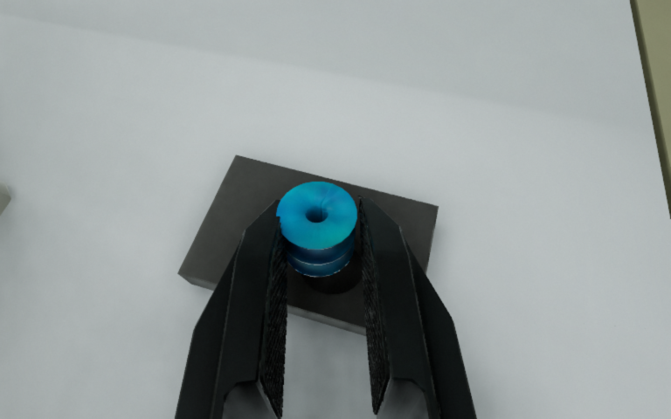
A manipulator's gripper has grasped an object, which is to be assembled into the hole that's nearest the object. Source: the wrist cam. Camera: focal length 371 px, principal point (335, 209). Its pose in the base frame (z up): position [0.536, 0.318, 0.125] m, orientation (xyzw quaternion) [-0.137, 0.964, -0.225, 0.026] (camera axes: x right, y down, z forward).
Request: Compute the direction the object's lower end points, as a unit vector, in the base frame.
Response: [-0.05, 0.14, -0.99]
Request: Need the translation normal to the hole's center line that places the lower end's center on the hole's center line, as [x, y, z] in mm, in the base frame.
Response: [-4.2, 0.3, 0.0]
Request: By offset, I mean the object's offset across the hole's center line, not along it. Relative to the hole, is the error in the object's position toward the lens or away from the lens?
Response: Away from the lens
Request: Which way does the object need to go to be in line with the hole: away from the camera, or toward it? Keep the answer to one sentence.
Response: It needs to go toward the camera.
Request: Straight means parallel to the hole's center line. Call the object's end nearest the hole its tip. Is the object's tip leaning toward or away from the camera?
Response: It's leaning toward the camera.
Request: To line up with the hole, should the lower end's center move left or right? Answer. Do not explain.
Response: Right
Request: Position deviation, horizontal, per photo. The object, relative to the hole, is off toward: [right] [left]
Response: Left
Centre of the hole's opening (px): (332, 260)
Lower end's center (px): (318, 244)
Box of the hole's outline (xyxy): [298, 229, 366, 294]
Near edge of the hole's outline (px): (334, 294)
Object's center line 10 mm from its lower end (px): (317, 226)
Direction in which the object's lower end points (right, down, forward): [0.00, 0.57, 0.82]
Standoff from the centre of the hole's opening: 11 mm
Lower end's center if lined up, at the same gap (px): (332, 248)
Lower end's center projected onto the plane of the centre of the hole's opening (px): (319, 256)
